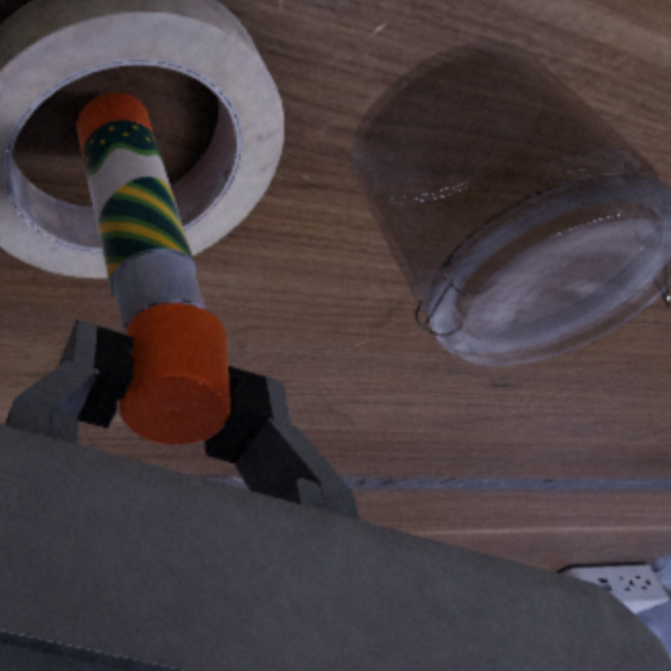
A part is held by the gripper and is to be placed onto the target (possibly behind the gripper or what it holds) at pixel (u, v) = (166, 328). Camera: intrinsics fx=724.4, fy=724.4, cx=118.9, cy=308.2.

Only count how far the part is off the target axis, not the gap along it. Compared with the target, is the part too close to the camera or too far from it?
Too close
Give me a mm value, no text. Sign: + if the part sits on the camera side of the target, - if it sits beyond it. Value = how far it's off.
11.4
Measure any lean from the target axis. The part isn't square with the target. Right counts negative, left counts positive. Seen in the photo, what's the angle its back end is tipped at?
11.7°
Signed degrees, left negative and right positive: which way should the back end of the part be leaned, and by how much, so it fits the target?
+11.7°
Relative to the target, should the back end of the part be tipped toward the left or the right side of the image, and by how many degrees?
Toward the right side, 11.7 degrees
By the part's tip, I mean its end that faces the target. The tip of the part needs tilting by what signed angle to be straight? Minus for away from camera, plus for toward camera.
+10.1°
